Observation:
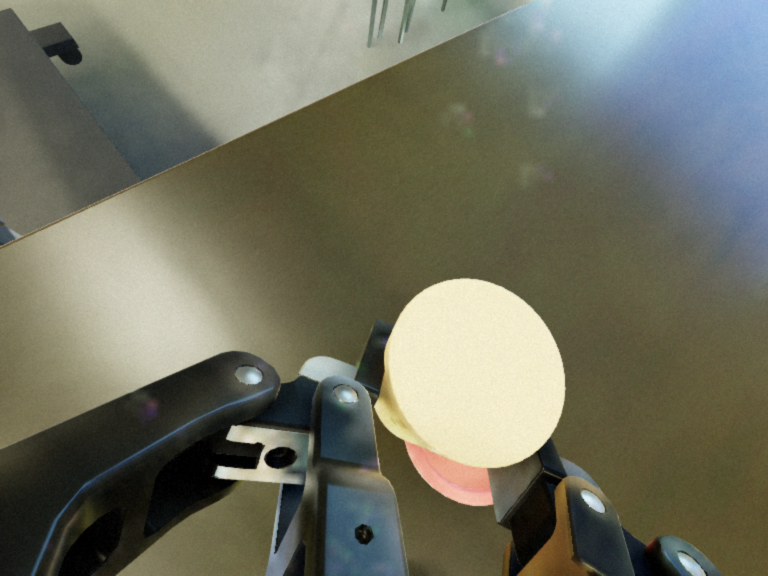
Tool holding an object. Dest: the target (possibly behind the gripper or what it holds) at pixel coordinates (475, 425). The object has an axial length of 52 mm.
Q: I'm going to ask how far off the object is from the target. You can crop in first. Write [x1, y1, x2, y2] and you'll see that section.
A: [200, 206, 570, 576]
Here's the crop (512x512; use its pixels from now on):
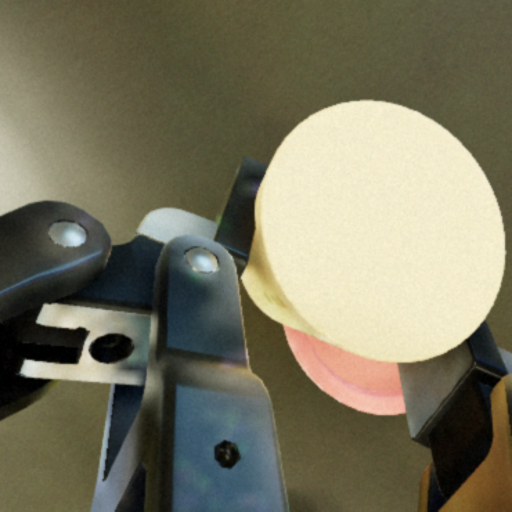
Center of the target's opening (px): (381, 303)
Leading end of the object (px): (304, 254)
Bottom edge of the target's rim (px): (396, 397)
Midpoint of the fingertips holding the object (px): (329, 231)
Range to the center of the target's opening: 15.1 cm
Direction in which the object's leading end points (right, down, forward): [-0.19, 0.38, 0.91]
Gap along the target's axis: 3.1 mm
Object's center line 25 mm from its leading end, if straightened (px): (332, 245)
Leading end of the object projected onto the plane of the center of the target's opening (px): (301, 255)

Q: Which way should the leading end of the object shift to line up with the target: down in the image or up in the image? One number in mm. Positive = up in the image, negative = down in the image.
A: -14.4

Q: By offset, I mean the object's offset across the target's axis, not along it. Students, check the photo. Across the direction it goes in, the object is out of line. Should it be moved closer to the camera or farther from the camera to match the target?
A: Farther

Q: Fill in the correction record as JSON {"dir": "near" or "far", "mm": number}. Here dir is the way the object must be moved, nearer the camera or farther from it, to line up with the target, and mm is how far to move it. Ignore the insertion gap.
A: {"dir": "far", "mm": 21.2}

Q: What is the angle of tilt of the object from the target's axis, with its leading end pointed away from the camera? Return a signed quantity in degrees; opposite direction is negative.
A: -2

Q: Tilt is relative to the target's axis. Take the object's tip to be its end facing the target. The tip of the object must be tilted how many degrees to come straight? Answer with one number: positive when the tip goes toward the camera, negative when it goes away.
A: -2°

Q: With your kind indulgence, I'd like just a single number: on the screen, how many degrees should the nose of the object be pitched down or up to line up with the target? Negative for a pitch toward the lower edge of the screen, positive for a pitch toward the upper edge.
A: +2°

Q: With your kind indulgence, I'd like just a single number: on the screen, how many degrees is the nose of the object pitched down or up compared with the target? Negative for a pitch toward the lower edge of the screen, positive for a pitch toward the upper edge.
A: -2°
